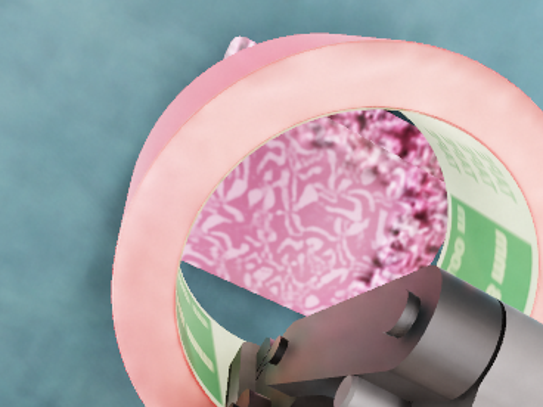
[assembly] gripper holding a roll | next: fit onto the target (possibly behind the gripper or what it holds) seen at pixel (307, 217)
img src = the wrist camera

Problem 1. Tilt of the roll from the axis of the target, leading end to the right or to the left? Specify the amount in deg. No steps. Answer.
left, 0.8 degrees
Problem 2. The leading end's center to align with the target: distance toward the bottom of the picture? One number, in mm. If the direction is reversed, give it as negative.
2.4
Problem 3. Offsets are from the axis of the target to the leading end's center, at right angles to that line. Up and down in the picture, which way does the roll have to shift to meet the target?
Down
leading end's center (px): [314, 228]
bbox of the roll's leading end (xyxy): [125, 33, 489, 389]
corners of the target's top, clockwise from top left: [221, 56], [473, 196], [377, 349], [131, 239]
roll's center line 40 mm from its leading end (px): [352, 283]
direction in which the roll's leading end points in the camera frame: [-0.16, -0.35, 0.92]
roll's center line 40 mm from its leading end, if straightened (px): [350, 283]
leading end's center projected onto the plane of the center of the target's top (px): [302, 209]
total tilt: 0.8 degrees
